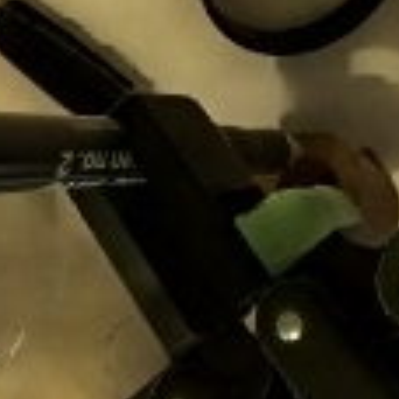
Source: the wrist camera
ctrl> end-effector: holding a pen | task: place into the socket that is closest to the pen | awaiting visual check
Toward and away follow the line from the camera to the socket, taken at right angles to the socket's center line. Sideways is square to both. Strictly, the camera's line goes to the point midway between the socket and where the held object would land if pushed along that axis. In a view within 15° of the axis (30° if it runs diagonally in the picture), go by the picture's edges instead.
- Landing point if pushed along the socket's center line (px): (303, 153)
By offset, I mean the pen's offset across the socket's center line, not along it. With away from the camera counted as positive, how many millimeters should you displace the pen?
-5.4 mm
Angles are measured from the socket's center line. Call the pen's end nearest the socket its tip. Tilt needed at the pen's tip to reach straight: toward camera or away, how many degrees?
Toward, 6°
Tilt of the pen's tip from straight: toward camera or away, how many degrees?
Away, 6°
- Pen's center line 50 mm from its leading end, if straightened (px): (208, 97)
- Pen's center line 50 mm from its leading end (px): (207, 152)
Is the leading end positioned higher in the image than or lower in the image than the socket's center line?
Higher
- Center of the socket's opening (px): (306, 187)
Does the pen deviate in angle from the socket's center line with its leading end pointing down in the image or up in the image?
Up
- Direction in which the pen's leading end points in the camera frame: [0.38, 0.07, 0.92]
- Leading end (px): (299, 151)
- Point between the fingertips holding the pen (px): (125, 129)
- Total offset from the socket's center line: 9.1 mm
